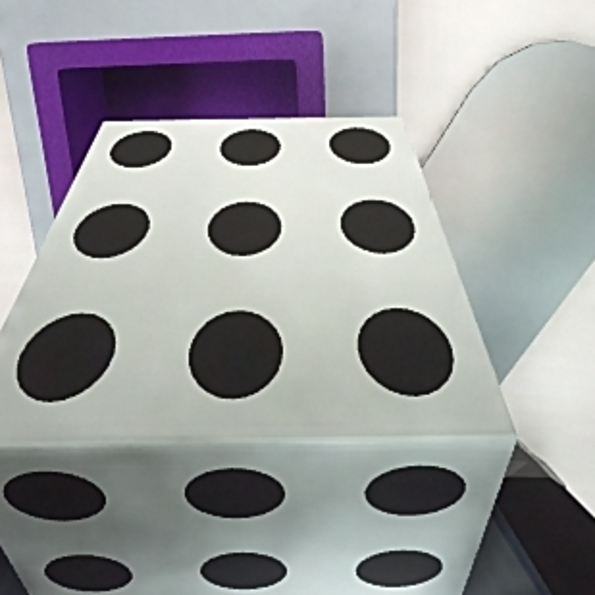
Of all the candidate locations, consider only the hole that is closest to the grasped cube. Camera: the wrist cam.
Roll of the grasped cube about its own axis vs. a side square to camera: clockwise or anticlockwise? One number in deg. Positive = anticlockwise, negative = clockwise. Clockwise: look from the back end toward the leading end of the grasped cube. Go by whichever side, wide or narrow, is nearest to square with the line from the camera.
4

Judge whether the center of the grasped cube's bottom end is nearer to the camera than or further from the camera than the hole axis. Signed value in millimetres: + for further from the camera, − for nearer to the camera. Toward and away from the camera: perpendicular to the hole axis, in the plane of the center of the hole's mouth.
-6.9

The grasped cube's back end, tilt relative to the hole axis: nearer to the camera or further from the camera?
further

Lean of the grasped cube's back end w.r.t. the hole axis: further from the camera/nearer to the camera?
further

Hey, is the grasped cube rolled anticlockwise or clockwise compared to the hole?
clockwise

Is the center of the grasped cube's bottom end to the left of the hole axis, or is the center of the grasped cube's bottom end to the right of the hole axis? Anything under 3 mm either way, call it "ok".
right

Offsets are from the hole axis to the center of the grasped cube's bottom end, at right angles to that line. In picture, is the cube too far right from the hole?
Yes
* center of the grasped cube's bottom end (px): (258, 226)
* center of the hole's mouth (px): (186, 174)
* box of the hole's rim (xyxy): [56, 58, 305, 278]
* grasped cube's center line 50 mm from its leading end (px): (246, 504)
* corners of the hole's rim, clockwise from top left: (56, 68), (296, 58), (305, 271), (88, 278)
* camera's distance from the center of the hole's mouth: 14.9 cm
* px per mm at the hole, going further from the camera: 3.4
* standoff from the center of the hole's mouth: 28.3 mm
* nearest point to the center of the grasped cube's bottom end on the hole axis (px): (161, 232)
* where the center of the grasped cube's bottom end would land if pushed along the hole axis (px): (264, 170)
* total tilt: 15 degrees
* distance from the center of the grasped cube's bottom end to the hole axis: 20.8 mm
